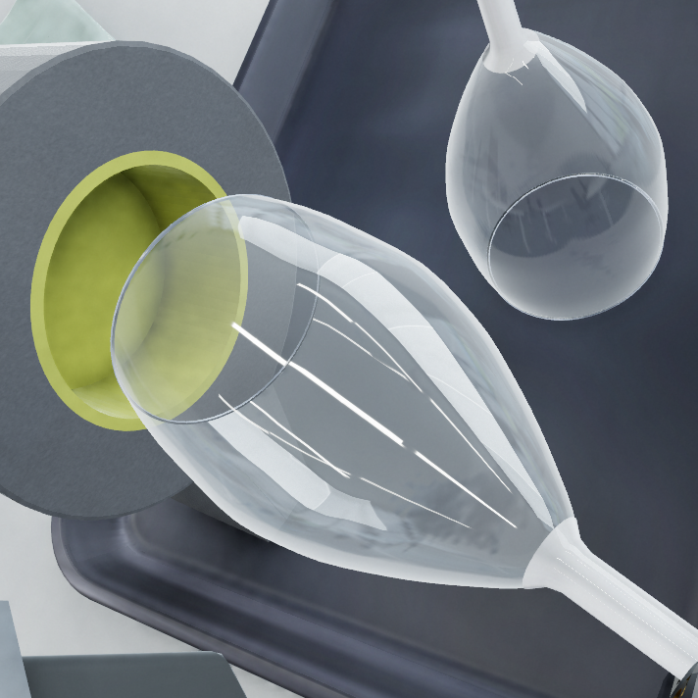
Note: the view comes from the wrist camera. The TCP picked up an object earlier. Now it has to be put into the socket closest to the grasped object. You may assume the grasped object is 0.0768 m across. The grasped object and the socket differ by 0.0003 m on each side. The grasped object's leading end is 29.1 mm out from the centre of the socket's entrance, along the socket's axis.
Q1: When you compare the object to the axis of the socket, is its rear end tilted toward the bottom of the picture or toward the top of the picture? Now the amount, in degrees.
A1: Down, 16°
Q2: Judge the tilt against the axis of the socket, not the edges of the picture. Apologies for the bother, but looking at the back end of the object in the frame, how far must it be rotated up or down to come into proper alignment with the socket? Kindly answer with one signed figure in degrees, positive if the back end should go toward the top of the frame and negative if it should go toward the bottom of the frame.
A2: +16°
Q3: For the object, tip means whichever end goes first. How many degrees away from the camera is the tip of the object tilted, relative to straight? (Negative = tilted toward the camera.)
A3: 6°
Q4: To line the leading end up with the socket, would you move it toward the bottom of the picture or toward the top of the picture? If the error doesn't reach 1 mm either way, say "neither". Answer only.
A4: neither
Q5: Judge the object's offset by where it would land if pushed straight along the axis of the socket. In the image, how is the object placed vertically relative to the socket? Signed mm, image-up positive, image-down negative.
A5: -0.8 mm
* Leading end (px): [224, 315]
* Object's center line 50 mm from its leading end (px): [343, 402]
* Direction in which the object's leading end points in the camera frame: [-0.66, -0.47, 0.59]
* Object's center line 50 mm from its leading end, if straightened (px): [373, 351]
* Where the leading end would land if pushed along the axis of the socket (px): [154, 298]
